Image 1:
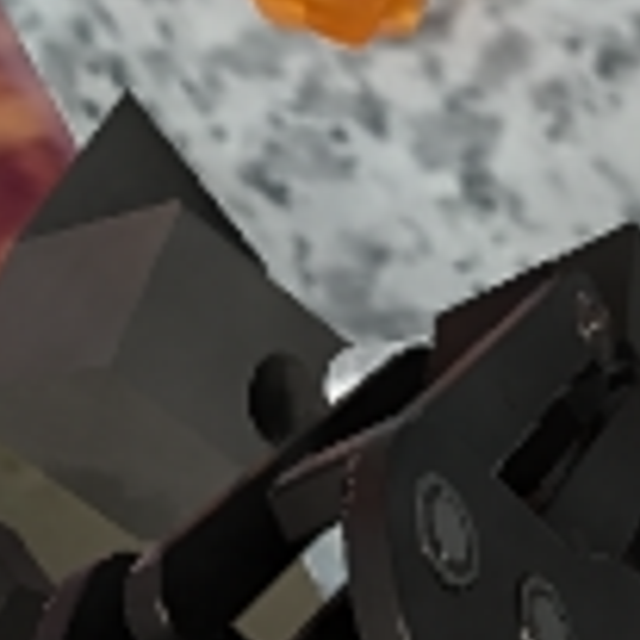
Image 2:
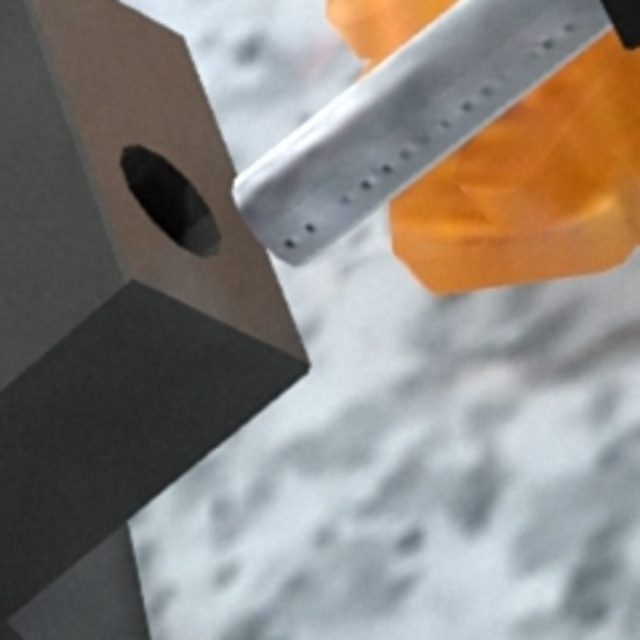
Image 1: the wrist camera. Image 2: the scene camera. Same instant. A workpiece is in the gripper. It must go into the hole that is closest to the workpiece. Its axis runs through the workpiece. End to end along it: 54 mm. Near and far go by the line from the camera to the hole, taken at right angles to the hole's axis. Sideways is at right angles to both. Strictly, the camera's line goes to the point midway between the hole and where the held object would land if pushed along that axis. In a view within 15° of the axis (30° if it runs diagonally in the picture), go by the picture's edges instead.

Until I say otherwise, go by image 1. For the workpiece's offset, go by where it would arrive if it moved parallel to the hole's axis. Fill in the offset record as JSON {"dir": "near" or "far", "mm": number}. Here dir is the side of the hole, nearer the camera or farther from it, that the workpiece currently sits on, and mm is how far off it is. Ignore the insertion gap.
{"dir": "far", "mm": 5.9}
